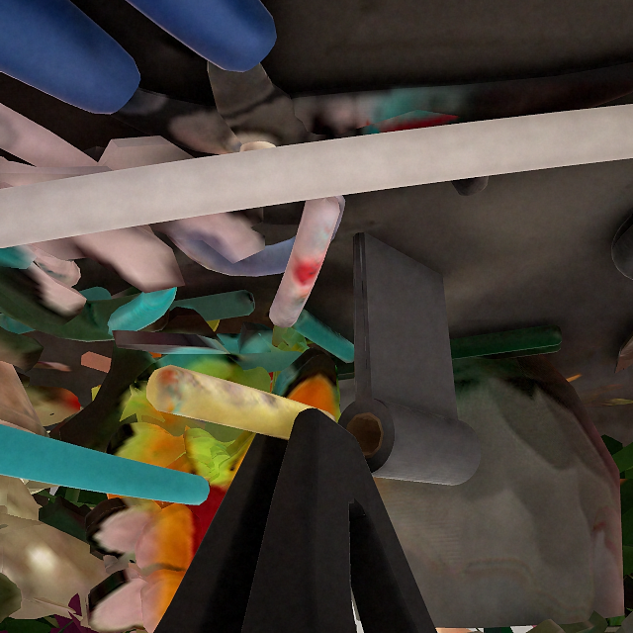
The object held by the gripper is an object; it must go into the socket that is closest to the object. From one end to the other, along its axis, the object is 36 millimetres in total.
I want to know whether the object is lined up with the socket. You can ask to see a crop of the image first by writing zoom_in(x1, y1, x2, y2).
zoom_in(190, 310, 450, 570)
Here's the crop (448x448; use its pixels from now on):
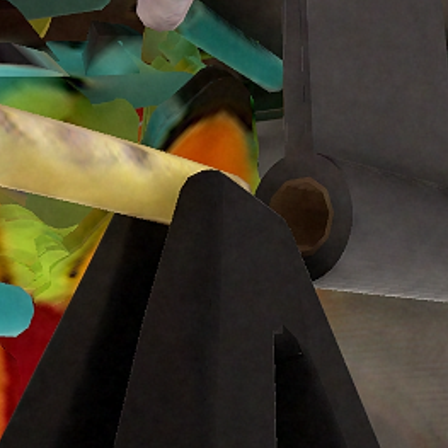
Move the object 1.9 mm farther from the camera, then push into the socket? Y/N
No. That move goes the wrong way. Swing the object's tail end 3° down in the image, pivoting on its leading end. Move the object 1.9 mm closer to the camera. Then guide it straight in.
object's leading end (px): (241, 210)
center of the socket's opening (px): (299, 217)
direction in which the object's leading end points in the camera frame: [0.67, 0.30, 0.67]
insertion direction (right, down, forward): [0.67, 0.25, 0.70]
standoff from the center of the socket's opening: 7.0 mm
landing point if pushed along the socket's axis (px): (284, 217)
